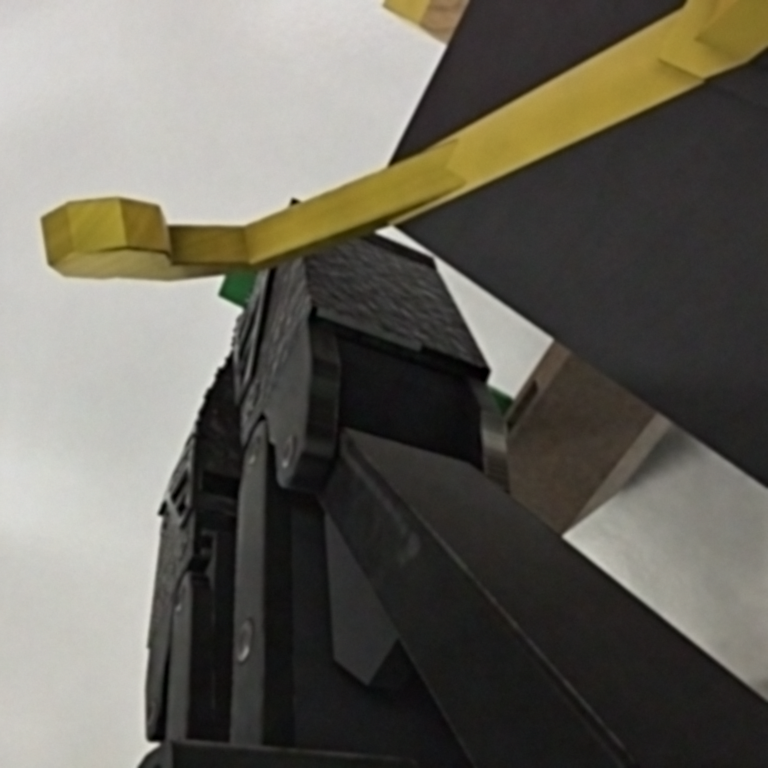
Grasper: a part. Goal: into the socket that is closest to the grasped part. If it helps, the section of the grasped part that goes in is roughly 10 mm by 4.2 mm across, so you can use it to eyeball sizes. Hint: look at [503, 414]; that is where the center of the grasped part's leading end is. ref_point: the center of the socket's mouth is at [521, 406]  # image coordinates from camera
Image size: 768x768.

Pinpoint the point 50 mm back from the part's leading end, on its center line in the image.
[326, 323]

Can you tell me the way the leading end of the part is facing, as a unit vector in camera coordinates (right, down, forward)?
[0.89, 0.45, 0.09]

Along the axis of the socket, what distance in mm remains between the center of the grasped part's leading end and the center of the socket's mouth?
2 mm

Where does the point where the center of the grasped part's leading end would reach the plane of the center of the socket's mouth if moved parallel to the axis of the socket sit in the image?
[509, 417]

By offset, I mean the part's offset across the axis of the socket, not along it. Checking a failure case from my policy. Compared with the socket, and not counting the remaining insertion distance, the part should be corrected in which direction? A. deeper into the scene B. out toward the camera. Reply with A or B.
B

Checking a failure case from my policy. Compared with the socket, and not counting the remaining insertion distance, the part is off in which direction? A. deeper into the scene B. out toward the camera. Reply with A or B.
A

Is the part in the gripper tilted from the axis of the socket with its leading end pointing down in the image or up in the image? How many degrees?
Up, 1°

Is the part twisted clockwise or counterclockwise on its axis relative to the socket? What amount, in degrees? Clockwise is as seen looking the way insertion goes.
Clockwise, 5°

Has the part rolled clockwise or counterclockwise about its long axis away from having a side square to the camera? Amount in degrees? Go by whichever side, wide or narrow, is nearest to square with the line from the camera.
Clockwise, 24°

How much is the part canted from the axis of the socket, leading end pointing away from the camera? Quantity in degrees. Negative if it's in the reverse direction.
1

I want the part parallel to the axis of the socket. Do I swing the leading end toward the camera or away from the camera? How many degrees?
Toward, 1°
